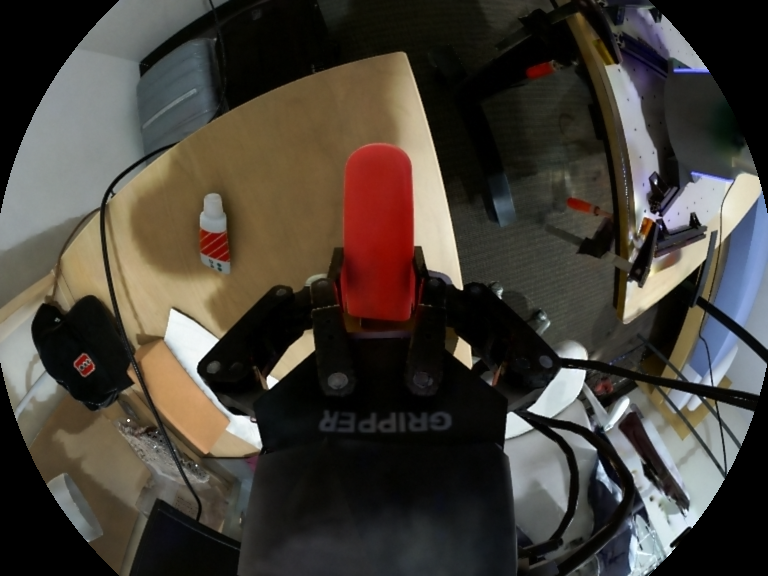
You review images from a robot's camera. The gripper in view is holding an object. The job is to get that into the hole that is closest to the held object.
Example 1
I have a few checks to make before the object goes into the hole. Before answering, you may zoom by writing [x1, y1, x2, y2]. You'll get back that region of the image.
[210, 80, 520, 390]
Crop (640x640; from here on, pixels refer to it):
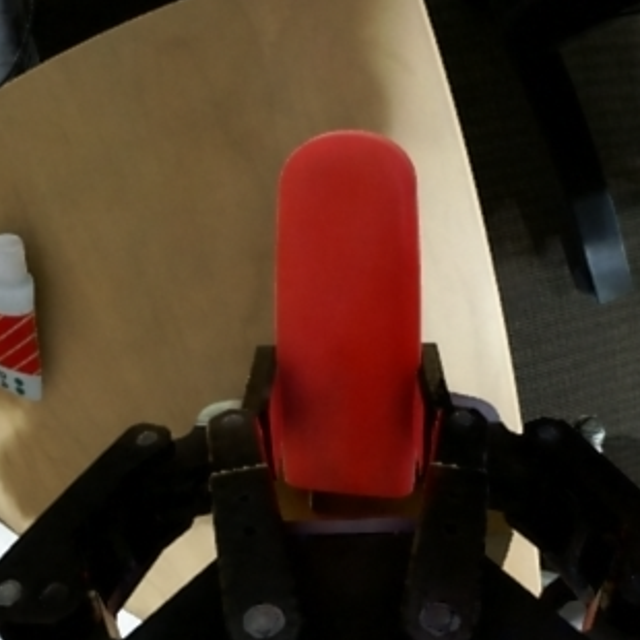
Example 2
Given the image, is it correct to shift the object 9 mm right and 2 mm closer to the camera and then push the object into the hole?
Not yet. Tilt the object's tail end 4 degrees closer to the camera, pivoting on its leading end. Turn it 11 degrees counterclockwise, as seen from its tail end. Then make that move, and guide it straight in.
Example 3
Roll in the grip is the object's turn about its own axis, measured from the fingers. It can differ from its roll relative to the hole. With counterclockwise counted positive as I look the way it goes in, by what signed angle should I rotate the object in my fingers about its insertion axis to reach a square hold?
9°
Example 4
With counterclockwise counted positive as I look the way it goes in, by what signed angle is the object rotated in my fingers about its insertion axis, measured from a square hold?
-9°
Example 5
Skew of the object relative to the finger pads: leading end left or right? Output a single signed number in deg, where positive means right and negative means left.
0
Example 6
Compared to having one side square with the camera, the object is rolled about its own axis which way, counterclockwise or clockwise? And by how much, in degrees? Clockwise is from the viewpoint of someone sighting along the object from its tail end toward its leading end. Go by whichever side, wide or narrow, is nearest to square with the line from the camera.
9 degrees clockwise
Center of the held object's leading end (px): (350, 472)
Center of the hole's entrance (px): (377, 486)
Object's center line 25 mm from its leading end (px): (350, 409)
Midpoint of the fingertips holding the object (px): (348, 369)
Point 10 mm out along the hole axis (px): (378, 465)
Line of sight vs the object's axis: 49 degrees
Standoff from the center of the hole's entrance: 5 mm
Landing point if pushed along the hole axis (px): (350, 482)
